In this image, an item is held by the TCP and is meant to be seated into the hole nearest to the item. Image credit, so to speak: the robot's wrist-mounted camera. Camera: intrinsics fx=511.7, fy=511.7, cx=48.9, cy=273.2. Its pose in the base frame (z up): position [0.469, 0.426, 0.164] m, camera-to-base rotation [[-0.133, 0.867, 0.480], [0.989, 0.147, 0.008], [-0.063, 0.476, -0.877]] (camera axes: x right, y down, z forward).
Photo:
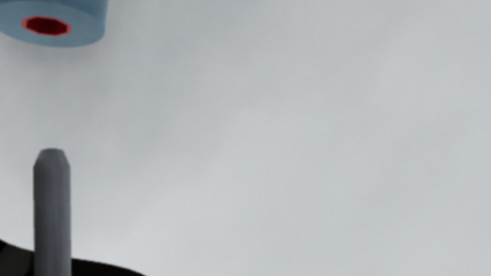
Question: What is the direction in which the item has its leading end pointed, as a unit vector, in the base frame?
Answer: [-0.88, -0.16, -0.45]
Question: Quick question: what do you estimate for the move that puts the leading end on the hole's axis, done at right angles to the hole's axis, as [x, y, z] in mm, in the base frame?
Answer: [0.1, -4.3, 0.1]
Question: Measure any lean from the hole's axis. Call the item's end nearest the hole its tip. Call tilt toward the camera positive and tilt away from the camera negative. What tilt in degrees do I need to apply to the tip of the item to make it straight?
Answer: +5°
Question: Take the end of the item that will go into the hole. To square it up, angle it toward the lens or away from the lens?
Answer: Toward the lens
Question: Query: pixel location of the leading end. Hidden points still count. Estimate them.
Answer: (51, 150)
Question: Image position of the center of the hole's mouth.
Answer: (46, 26)
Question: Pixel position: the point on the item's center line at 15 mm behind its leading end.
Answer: (52, 219)
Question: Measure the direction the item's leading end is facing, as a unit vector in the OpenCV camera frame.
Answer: [-0.01, -1.00, -0.03]
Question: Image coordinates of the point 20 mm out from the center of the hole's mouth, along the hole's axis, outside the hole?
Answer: (35, 122)
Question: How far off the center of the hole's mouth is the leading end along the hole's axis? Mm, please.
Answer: 25.4 mm
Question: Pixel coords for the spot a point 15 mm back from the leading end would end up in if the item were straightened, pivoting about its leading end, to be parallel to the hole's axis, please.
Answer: (43, 219)
